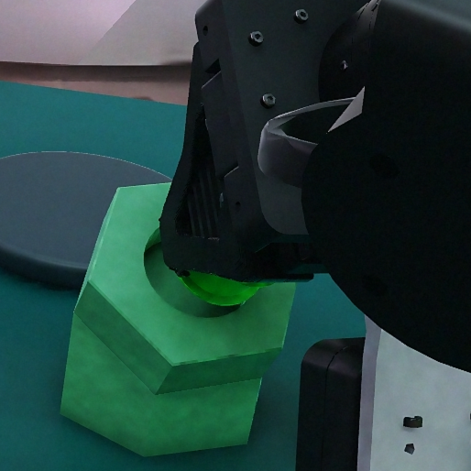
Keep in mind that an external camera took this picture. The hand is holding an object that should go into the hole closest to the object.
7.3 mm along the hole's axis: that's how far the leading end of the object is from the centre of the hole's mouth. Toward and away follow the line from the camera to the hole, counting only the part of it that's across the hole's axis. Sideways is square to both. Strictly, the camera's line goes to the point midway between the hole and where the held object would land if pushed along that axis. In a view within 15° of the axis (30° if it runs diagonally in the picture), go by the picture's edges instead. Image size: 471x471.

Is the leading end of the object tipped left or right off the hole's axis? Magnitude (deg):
left, 15°
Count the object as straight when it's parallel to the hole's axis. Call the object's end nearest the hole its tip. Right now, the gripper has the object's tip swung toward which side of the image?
Left
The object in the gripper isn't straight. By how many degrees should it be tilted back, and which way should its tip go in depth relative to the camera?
2°, tip toward the camera
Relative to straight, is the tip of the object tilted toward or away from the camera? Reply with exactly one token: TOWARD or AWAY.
AWAY
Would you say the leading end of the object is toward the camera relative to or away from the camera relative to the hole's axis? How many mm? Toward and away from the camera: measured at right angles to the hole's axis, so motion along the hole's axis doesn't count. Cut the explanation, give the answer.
away, 1.8 mm
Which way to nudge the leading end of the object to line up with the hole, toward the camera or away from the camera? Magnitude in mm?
toward, 1.8 mm
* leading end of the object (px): [214, 253]
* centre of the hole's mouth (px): [199, 266]
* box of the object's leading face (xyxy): [164, 202, 261, 306]
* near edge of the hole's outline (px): [175, 308]
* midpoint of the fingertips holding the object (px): [215, 246]
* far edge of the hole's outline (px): [222, 226]
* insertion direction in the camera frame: [-0.30, 0.50, 0.81]
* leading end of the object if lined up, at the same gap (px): [206, 254]
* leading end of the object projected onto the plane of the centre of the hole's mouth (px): [207, 265]
